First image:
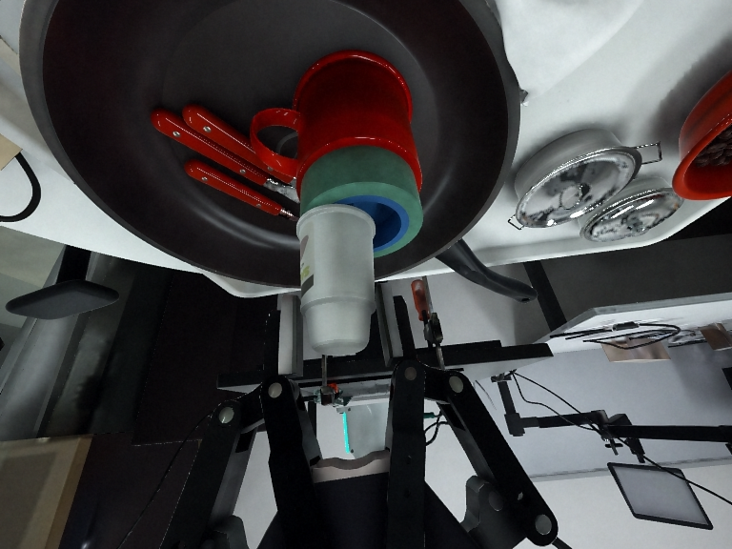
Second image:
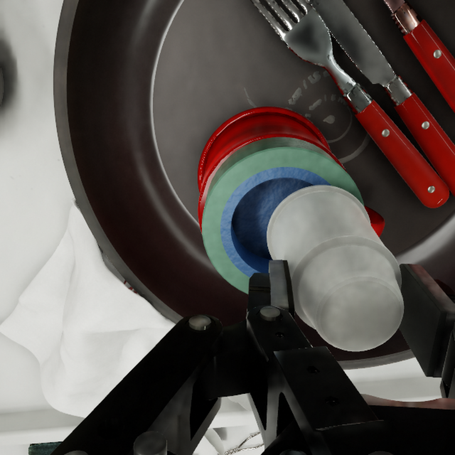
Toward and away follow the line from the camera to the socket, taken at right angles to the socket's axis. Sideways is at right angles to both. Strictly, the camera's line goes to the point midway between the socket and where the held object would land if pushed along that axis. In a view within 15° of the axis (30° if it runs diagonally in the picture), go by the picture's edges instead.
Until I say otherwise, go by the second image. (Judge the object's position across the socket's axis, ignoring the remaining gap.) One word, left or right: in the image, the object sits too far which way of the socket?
right

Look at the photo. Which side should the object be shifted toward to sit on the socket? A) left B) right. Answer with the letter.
A

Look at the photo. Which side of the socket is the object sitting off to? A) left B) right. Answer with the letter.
B

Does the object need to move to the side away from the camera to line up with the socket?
No

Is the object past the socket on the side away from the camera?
Yes
